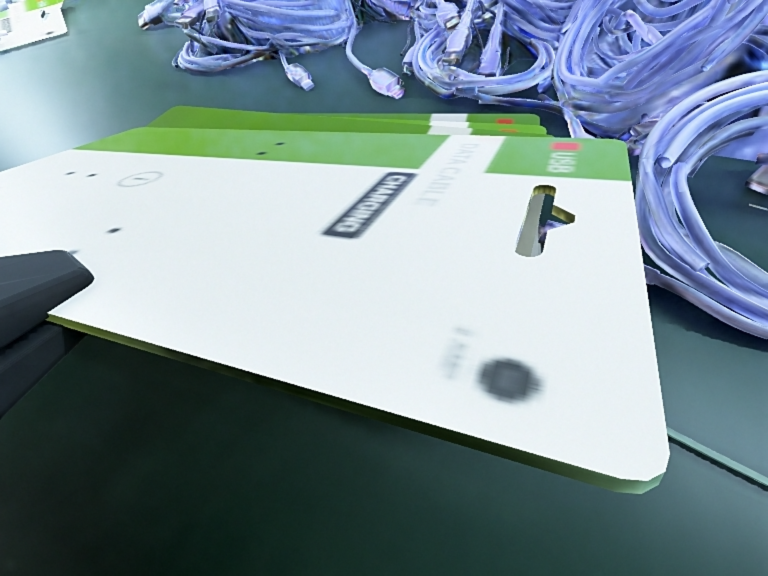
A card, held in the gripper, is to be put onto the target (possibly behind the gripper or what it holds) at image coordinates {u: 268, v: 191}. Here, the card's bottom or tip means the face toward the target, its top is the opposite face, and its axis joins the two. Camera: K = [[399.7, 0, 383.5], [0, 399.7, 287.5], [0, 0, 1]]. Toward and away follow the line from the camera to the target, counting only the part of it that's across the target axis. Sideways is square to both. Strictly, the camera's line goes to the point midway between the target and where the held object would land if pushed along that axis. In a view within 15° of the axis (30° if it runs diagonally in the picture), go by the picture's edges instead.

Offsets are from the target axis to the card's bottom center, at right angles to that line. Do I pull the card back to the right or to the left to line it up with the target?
right
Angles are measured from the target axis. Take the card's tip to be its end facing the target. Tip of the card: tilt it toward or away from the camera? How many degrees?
Away, 11°
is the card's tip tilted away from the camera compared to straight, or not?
no
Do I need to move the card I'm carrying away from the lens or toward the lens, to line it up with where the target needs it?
I need to move it away from the lens.
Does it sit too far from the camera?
No.
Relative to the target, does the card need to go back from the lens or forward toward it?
Back from the lens, 27.1 mm.
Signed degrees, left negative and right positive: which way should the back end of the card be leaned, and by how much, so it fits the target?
-8°
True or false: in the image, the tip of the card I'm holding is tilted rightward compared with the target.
False
